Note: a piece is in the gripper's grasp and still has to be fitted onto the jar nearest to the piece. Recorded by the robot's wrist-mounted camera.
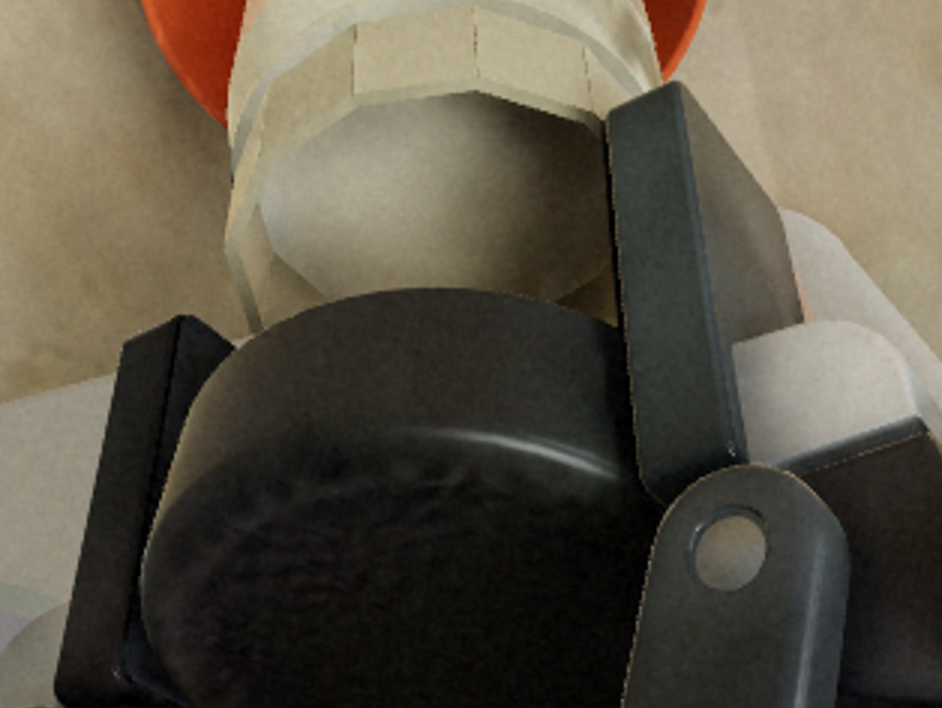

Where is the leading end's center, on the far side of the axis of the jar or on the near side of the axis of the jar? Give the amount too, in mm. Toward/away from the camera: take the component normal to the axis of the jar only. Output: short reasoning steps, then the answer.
Leading end at [462, 493], jar at [451, 263]
Gap along the axis ≈ 22.5 mm
Pushed straight on, it lands at [455, 310]
Its miss has a component of 47.6 px to the far side
Scale that way ≈ 7.65 px/mm
Offset = 47.6 / 7.65 = 6.2 mm
Final answer: far side, 6.2 mm
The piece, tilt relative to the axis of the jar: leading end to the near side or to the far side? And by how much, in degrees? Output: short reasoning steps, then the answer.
Leading end at [462, 493]
10 mm back along its center line: [452, 594]
If it were straight, that would be at [466, 593]
The difference has a component of 0.9 px to the far side
At about 7.74 px/mm, that's 0.9 / 7.74 = 0.1 mm
Its rear end leans asin(0.1 / 10) = 1° that way, so its leading end points to the near side
Final answer: near side, 1°
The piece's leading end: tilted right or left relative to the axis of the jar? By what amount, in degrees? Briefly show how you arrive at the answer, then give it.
Leading end at [462, 493]
10 mm back along its center line: [452, 594]
If it were straight, that would be at [466, 593]
The difference has a component of 13.4 px left
At about 12.53 px/mm, that's 13.4 / 12.53 = 1.1 mm
Its rear end leans asin(1.1 / 10) = 6° that way, so its leading end points right
Final answer: right, 6°
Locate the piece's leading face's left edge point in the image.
[181, 481]
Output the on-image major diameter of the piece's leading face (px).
571 px
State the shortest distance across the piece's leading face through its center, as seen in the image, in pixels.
372 px
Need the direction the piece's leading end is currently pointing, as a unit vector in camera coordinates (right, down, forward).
[0.07, -0.59, 0.80]
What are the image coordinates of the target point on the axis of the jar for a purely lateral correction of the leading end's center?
[458, 444]
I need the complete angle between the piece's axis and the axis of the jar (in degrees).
6°
